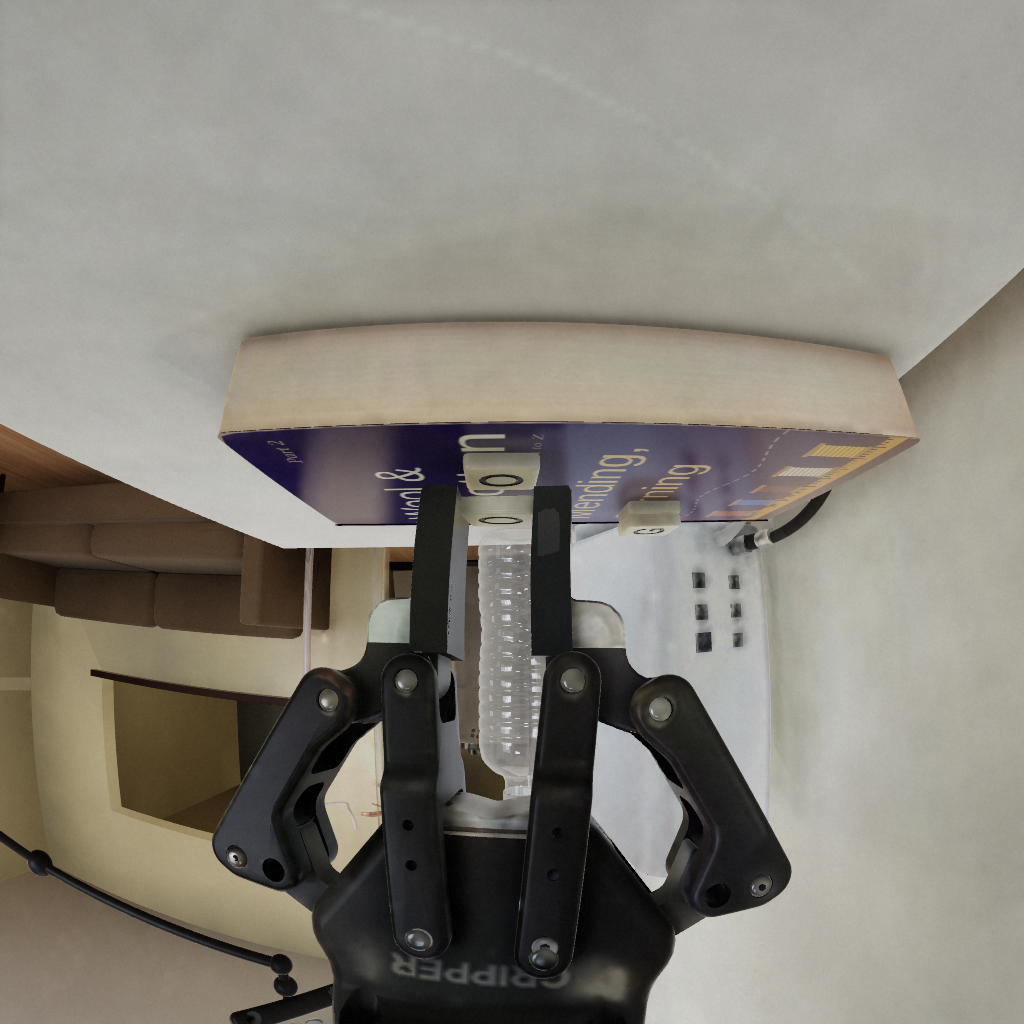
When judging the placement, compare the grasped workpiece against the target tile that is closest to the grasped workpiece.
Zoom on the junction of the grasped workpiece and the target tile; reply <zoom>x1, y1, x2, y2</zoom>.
<zoom>420, 420, 580, 580</zoom>
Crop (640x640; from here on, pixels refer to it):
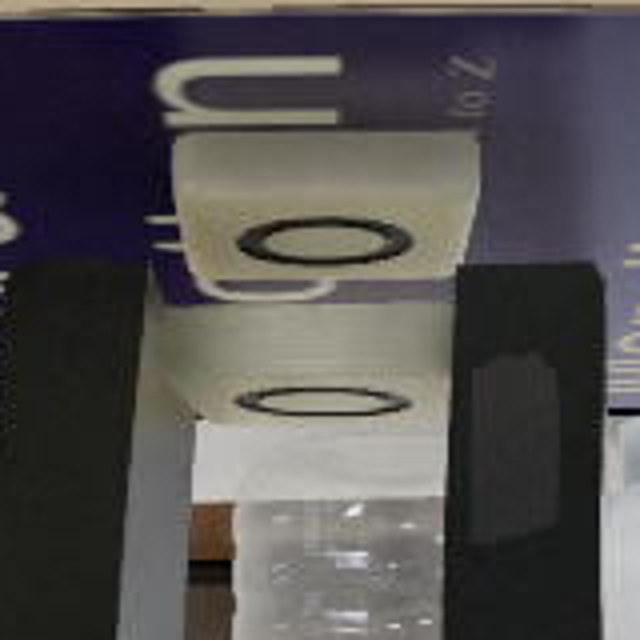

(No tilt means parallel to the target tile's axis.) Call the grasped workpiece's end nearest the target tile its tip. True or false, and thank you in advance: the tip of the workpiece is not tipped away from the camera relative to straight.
True

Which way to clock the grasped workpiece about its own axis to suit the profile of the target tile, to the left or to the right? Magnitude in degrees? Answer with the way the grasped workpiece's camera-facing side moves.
right, 8°

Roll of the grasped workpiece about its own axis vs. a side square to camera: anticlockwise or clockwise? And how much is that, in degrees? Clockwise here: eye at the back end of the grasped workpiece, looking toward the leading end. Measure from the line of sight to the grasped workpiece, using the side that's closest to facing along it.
anticlockwise, 8°
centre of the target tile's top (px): [325, 242]
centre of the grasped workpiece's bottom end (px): [325, 336]
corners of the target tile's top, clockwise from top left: [169, 196], [484, 194], [462, 282], [187, 284]
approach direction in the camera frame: [-0.02, -0.97, 0.24]
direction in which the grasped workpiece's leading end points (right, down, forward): [0.01, -0.98, 0.20]
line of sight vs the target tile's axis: 73°
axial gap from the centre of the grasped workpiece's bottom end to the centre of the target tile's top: 0.65 cm
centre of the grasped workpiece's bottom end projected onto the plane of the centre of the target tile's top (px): [324, 241]
